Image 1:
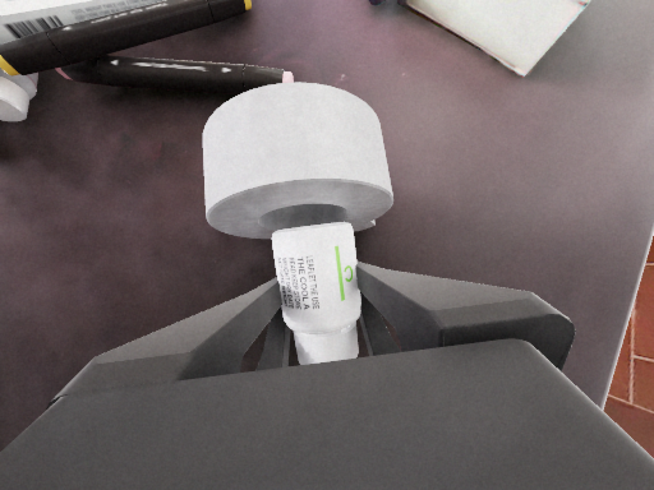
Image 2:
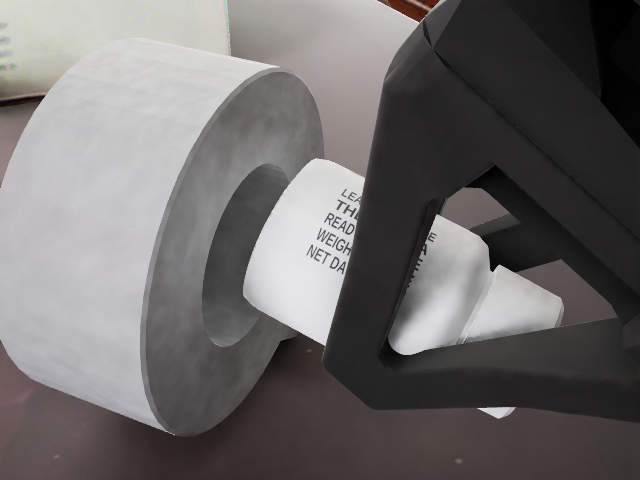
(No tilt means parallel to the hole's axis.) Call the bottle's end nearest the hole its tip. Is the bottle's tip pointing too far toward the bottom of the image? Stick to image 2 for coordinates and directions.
No

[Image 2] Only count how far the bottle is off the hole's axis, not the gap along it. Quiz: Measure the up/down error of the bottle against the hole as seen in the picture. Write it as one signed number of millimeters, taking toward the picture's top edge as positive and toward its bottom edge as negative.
+7.2 mm

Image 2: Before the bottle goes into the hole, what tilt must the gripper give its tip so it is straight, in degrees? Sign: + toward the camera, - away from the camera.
-10°

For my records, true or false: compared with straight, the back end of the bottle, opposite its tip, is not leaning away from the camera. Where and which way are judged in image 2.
False

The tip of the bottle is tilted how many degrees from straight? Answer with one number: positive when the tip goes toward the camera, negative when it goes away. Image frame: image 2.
+10°

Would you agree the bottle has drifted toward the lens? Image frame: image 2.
Yes

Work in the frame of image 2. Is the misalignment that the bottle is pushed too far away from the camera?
No
